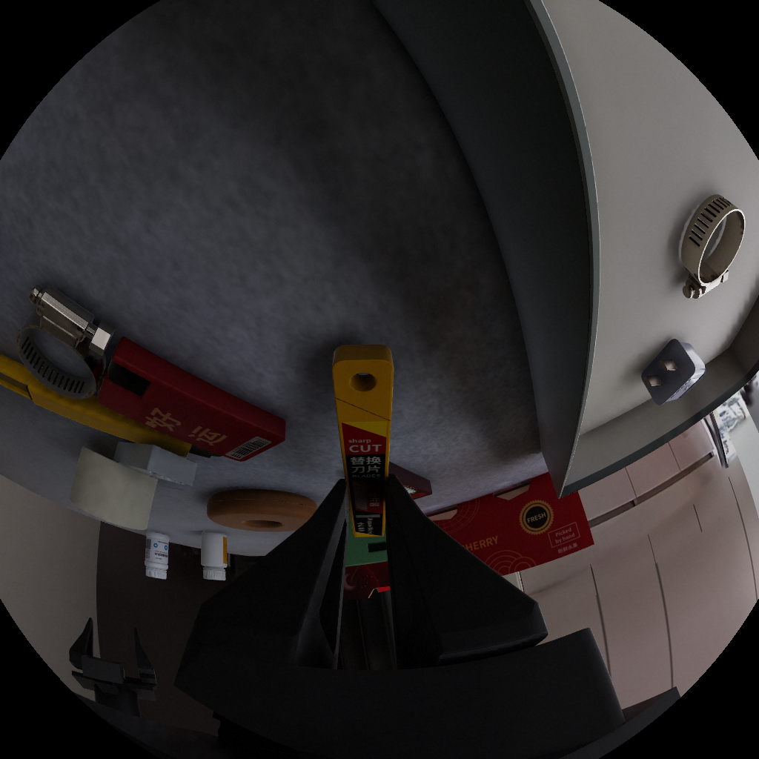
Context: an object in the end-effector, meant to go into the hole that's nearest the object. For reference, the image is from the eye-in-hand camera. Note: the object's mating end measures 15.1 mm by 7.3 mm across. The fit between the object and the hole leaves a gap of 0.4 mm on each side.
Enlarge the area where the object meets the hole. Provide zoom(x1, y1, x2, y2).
zoom(300, 460, 420, 580)
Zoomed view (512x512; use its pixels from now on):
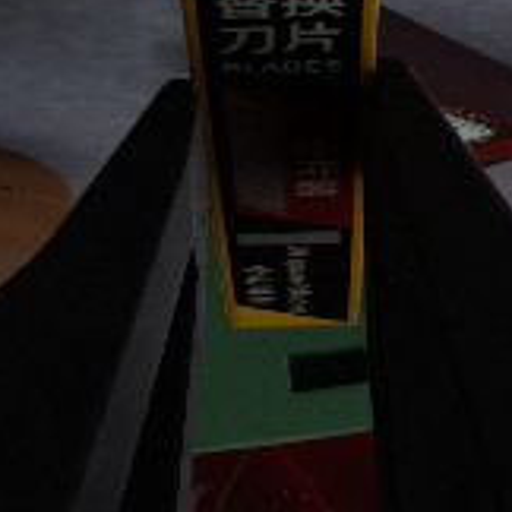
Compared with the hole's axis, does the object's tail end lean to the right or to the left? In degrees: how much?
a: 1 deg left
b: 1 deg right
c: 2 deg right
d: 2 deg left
c
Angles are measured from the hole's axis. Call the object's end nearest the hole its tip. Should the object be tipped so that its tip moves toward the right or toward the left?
Its tip should move toward the right.
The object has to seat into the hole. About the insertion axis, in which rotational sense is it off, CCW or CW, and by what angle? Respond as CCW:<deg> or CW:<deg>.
CW:6
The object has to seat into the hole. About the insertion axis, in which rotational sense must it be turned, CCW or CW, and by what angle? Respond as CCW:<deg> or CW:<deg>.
CCW:6
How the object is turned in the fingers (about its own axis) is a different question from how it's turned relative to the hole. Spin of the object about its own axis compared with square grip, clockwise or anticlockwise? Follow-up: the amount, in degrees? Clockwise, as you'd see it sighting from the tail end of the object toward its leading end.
2 deg anticlockwise
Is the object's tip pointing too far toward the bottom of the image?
Yes
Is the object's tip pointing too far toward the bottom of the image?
Yes
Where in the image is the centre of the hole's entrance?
[327, 368]
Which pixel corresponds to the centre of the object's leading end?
[292, 301]
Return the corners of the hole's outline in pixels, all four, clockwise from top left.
[284, 354], [363, 343], [370, 381], [290, 393]
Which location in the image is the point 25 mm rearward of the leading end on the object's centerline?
[288, 207]
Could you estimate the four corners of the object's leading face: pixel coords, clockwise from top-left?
[228, 275], [355, 272], [358, 326], [228, 329]
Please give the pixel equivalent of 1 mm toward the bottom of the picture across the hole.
4.8
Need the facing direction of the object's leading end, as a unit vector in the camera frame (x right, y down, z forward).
[-0.01, 0.79, 0.62]
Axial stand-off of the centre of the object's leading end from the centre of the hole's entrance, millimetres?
Unclear from nearly end-on: about 99 to 127 mm. A look from the side would settle it.
